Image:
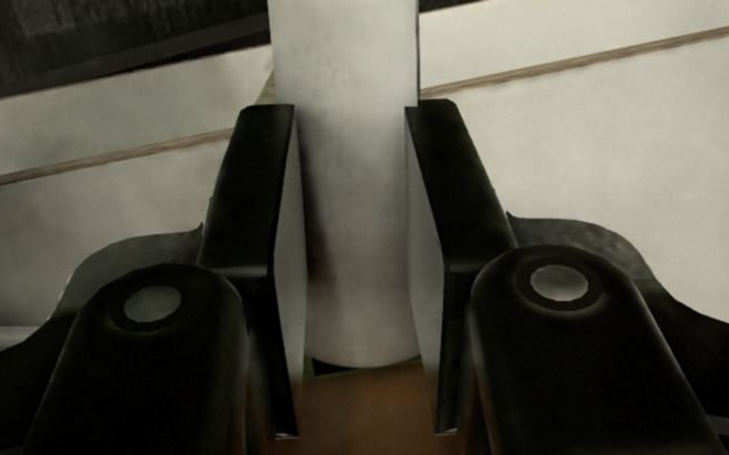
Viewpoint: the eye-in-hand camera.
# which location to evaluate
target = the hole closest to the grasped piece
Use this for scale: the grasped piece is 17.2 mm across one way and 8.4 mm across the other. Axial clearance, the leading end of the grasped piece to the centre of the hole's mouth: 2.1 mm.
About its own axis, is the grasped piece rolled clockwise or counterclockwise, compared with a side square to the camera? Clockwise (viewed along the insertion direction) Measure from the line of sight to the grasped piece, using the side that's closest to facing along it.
Clockwise
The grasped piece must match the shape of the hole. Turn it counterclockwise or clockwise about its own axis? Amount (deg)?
Counterclockwise, 10 degrees
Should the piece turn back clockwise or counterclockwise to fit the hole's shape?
counterclockwise
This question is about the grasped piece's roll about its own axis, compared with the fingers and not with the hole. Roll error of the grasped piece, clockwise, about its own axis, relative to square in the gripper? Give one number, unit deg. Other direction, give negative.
9
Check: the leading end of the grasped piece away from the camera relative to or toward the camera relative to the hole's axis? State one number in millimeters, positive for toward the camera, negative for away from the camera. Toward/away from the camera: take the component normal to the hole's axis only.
7
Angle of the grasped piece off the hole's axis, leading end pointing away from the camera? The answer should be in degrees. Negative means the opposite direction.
-1
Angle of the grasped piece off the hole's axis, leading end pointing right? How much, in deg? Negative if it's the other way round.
-7
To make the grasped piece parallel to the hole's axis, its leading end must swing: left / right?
Right
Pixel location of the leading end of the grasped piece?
[365, 363]
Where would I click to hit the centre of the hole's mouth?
[365, 351]
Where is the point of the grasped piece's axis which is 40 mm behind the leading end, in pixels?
[351, 82]
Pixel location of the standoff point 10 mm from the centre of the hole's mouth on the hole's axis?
[355, 294]
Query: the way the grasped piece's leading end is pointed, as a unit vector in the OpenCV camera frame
[0.04, 0.93, 0.35]
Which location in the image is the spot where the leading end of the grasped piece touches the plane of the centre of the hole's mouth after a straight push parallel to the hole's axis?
[368, 375]
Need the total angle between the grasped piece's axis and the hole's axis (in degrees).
7 degrees
